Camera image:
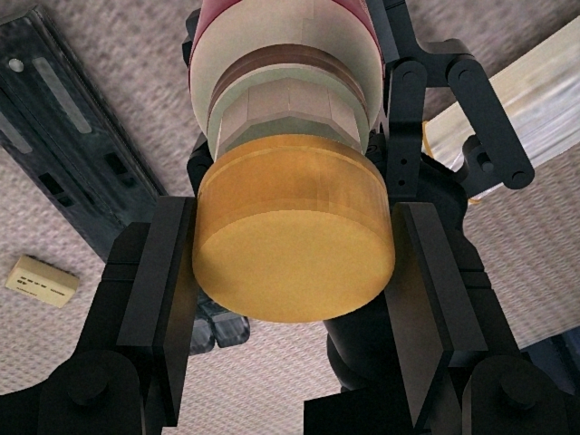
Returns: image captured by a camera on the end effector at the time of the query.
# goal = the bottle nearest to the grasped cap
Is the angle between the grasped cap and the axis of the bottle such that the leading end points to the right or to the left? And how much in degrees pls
right, 1°
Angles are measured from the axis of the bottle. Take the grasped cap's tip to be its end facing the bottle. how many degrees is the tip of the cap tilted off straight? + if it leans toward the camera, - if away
+7°
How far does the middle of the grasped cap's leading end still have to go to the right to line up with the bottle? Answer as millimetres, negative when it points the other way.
-0.4
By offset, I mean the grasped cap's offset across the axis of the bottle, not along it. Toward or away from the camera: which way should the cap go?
Toward the camera
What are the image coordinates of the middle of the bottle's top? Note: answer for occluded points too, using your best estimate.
(289, 176)
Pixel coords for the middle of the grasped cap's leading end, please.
(292, 205)
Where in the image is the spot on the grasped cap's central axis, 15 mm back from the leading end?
(293, 262)
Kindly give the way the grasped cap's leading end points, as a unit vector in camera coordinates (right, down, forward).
[-0.01, -0.76, 0.65]
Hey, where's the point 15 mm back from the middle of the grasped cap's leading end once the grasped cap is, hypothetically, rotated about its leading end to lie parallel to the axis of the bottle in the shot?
(294, 256)
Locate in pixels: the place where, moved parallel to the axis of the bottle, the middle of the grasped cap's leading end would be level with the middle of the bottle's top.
(291, 182)
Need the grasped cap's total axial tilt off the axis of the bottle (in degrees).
7°
